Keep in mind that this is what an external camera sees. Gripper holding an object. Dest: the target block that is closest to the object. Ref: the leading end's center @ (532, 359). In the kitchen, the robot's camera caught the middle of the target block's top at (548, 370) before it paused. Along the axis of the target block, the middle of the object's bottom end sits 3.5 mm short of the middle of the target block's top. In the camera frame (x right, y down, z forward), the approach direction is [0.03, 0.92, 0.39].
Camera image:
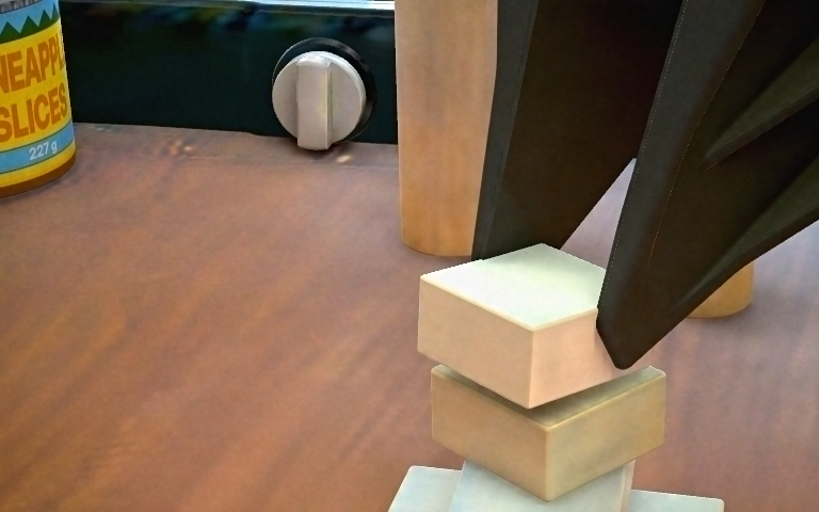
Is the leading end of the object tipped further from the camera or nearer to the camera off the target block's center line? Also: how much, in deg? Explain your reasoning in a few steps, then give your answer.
If it were straight, the object would be seen about 63° from end-on
It's seen about 66° from end-on
Its top leans 66 - 63 = 3° further from the camera, so its leading end points nearer to the camera
Final answer: Nearer, 3°
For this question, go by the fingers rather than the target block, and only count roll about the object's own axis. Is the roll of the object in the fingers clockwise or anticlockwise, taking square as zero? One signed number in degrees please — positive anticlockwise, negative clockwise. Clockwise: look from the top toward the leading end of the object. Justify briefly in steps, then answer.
Across its leading end, its midline runs from (469, 380) to (592, 340)
Square in the fingers, that would run from (471, 381) to (590, 339)
So it's rolled about 2° clockwise
Final answer: -2
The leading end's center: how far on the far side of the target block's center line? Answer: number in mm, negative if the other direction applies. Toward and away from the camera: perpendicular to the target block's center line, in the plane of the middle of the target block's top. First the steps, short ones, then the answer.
Leading end at (532, 359), target block at (548, 370)
Gap along the axis ≈ 3.5 mm
Pushed straight on, it lands at (532, 377)
Its miss has a component of 7.4 px nearer to the camera
Scale that way ≈ 2.59 px/mm
Offset = 7.4 / 2.59 = 2.9 mm
Final answer: -2.9
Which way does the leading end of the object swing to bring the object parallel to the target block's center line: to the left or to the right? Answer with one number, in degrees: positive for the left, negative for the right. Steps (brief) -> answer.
Leading end at (532, 359)
10 mm back along its center line: (536, 307)
If it were straight, that would be at (532, 308)
The difference has a component of 3.2 px to the right
At about 5.78 px/mm, that's 3.2 / 5.78 = 0.6 mm
Its top leans asin(0.6 / 10) = 3° that way, so its leading end points to the left
Final answer: -3
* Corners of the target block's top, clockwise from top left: (427, 368), (547, 317), (671, 371), (549, 429)
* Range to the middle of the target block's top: 30.2 cm
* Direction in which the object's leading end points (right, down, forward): [-0.03, 0.94, 0.35]
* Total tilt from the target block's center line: 4°
